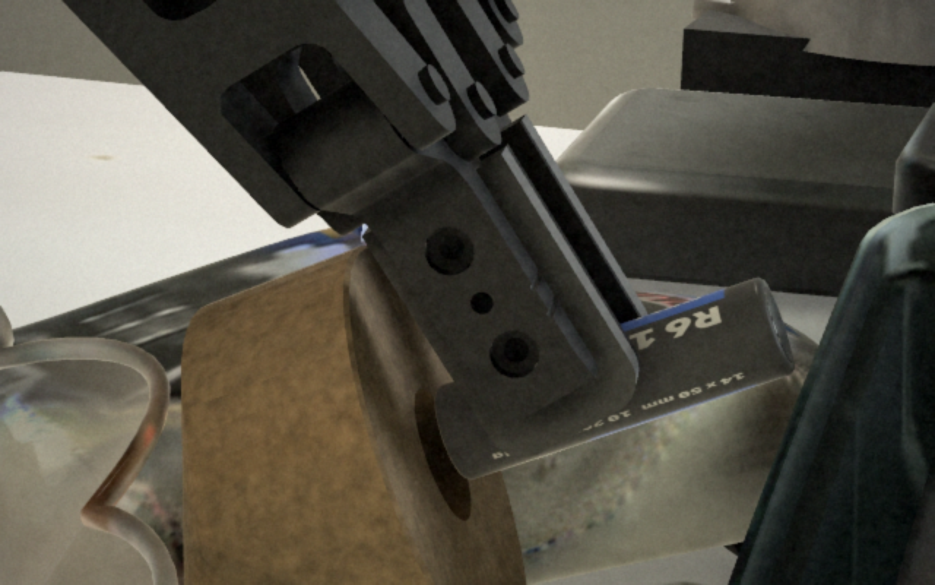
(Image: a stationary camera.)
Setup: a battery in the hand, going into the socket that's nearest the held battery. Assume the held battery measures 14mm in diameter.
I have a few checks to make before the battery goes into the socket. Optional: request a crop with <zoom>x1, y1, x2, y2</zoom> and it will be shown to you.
<zoom>180, 55, 710, 585</zoom>
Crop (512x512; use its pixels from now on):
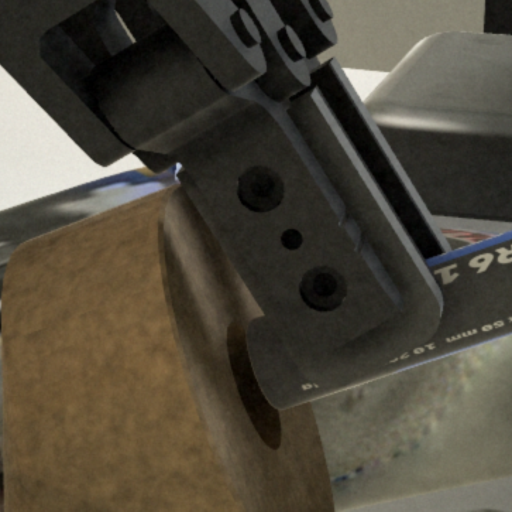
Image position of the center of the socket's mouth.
(254, 385)
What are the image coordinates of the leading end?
(257, 367)
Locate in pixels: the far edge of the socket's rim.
(269, 379)
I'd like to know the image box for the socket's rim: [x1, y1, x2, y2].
[226, 321, 281, 449]
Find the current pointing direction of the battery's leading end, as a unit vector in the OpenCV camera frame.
[-0.92, 0.32, 0.23]
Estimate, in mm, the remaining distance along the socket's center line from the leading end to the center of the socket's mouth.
2.1 mm
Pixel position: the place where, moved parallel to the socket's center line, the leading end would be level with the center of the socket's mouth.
(244, 372)
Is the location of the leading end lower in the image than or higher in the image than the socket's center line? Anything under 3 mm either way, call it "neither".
neither
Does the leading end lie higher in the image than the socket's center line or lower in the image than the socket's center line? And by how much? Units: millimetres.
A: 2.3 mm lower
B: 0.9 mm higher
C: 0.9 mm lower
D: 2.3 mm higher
D
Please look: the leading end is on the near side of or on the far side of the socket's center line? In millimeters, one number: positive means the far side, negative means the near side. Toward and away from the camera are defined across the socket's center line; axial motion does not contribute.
-2.8
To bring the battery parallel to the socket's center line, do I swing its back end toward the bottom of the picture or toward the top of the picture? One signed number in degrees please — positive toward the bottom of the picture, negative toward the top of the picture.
-1
